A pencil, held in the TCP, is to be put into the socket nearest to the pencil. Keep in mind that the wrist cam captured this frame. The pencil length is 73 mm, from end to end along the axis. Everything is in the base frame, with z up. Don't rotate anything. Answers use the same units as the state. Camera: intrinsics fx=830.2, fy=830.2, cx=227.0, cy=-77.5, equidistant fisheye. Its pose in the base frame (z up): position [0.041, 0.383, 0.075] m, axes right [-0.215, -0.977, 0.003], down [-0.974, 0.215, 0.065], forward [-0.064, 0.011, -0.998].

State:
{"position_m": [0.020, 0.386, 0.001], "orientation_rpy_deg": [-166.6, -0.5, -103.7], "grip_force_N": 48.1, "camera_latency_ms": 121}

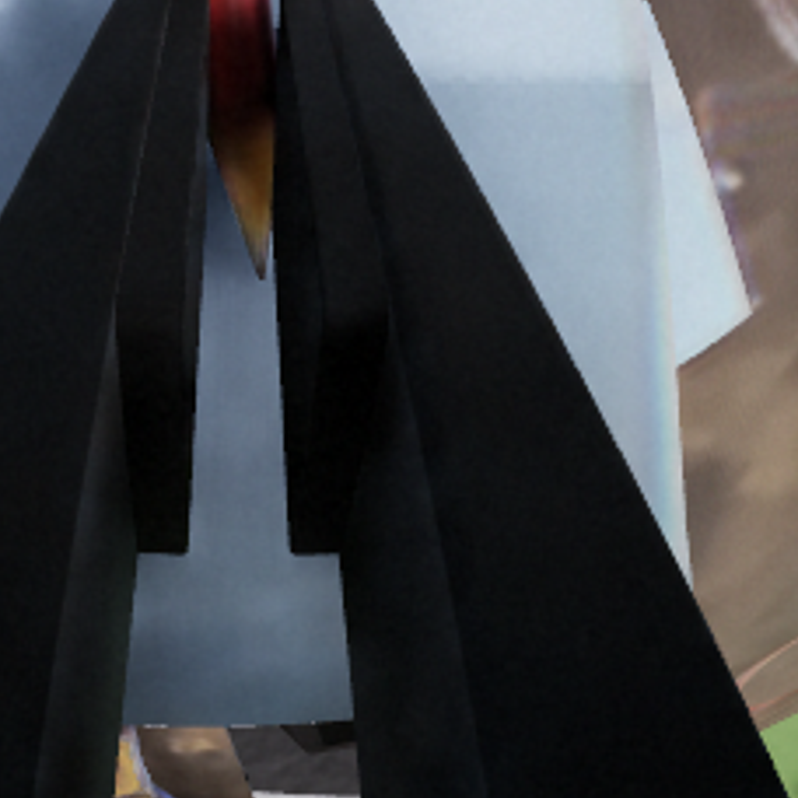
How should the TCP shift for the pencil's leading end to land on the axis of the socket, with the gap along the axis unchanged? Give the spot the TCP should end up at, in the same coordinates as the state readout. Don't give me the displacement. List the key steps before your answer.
Now at [0.020, 0.386, 0.001]
Move by [0.000, 0.006, 0.003]
x: 0.020 + 0.000 = 0.020
y: 0.386 + 0.006 = 0.392
z: 0.001 + 0.003 = 0.004
Final answer: [0.020, 0.392, 0.004]
